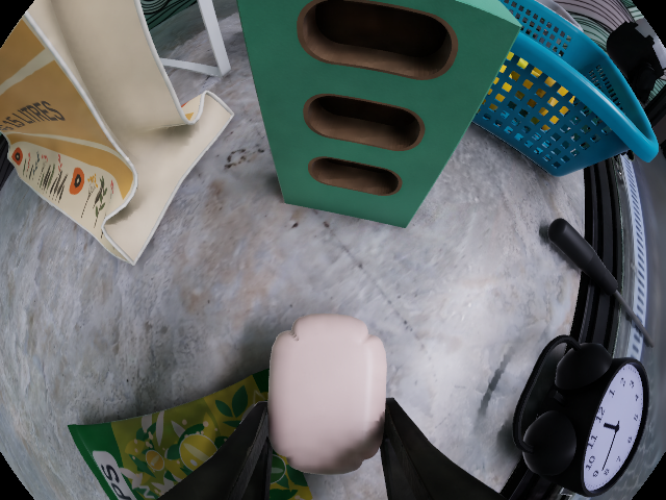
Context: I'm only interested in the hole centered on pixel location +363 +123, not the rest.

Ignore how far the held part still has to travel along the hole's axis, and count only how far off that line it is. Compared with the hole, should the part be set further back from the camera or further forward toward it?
Further forward
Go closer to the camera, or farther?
Closer.
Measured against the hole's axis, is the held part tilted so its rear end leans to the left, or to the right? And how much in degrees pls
Right, 10.0 degrees
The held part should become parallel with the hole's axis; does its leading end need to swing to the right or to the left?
Right
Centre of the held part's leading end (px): (330, 314)
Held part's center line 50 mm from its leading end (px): (324, 444)
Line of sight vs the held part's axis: 83.1 degrees
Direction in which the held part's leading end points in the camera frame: [0.04, -0.94, 0.35]
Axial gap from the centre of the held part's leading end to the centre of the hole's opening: 65.3 mm
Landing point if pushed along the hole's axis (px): (360, 169)
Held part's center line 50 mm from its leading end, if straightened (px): (300, 440)
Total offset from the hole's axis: 29.0 mm
